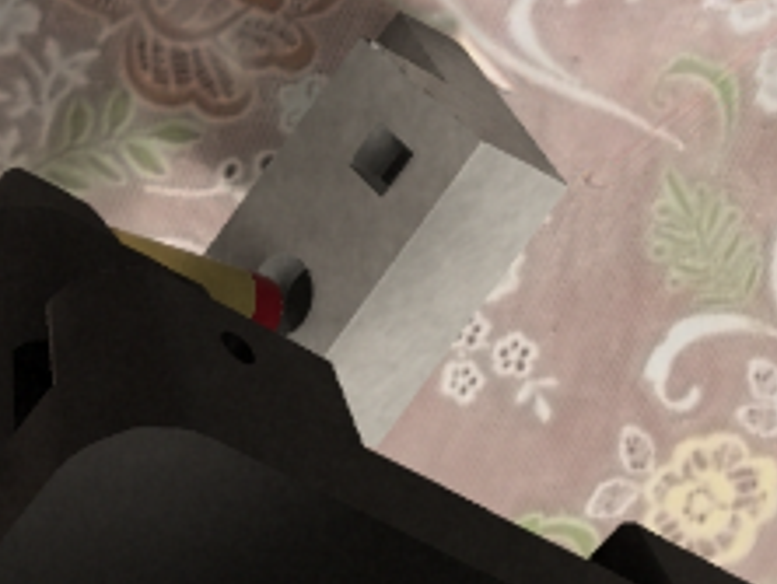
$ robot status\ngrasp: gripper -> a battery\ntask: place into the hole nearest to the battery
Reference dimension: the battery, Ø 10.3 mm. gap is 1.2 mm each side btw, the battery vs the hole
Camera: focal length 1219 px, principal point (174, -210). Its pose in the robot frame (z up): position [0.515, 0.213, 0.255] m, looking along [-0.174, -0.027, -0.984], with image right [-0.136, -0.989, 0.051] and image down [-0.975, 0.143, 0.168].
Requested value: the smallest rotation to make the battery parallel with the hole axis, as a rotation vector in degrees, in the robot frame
[7, -4, -4]

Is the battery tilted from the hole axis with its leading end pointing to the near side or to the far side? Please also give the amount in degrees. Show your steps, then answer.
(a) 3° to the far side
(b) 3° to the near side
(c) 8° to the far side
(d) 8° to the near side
If it were straight, the battery would be seen about 37° from end-on
It's seen about 45° from end-on
Its tail end leans 45 - 37 = 8° to the far side, so its leading end points to the near side
So: d

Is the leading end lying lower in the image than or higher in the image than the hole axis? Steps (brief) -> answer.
Leading end at (267, 311), hole at (281, 294)
Gap along the axis ≈ 2.7 mm
Pushed straight in, it lands at (277, 314)
Its miss has a component of 20.2 px toward the bottom of the picture
Scale that way ≈ 6.58 px/mm
Offset = 20.2 / 6.58 = 3.1 mm
So: Lower

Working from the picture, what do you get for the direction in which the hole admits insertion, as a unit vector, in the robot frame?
[-0.62, -0.59, -0.52]

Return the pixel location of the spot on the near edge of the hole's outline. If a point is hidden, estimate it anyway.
(312, 302)

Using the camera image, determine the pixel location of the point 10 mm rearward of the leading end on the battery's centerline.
(223, 298)

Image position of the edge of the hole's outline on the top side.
(290, 254)

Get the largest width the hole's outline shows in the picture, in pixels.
83 px

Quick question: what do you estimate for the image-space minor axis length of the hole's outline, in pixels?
63 px

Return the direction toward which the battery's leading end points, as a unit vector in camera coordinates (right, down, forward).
[0.73, 0.43, 0.53]

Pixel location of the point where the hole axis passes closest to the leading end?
(271, 291)
